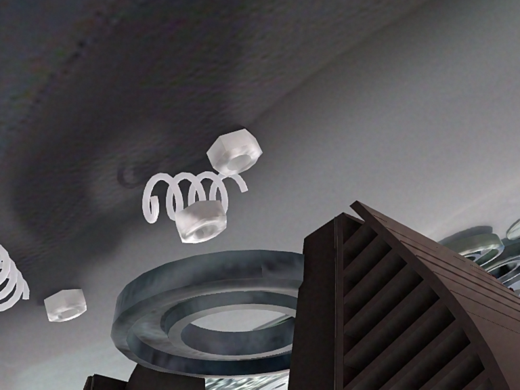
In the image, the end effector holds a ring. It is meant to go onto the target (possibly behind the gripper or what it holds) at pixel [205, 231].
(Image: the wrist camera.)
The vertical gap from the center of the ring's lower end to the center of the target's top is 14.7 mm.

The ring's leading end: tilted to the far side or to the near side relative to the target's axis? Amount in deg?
8° to the far side
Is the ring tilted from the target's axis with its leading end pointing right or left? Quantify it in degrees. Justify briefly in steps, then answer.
Leading end at [241, 309]
10 mm back along its center line: [244, 360]
If it were straight, that would be at [261, 358]
The difference has a component of 17.1 px left
At about 5.52 px/mm, that's 17.1 / 5.52 = 3.1 mm
Its back end leans asin(3.1 / 10) = 18° that way, so its leading end points right
Answer: 18° right
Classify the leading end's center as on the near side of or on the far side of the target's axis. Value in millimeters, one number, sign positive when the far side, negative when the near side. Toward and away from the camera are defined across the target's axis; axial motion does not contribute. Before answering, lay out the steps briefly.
Leading end at [241, 309], target at [205, 231]
Gap along the axis ≈ 14.7 mm
Pushed straight on, it lands at [214, 243]
Its miss has a component of 14.7 px to the far side
Scale that way ≈ 2.04 px/mm
Offset = 14.7 / 2.04 = 7.2 mm
Answer: 7.2
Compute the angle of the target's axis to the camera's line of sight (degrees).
66
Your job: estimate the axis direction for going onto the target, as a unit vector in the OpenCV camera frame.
[-0.38, -0.82, 0.43]
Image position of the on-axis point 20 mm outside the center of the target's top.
[244, 327]
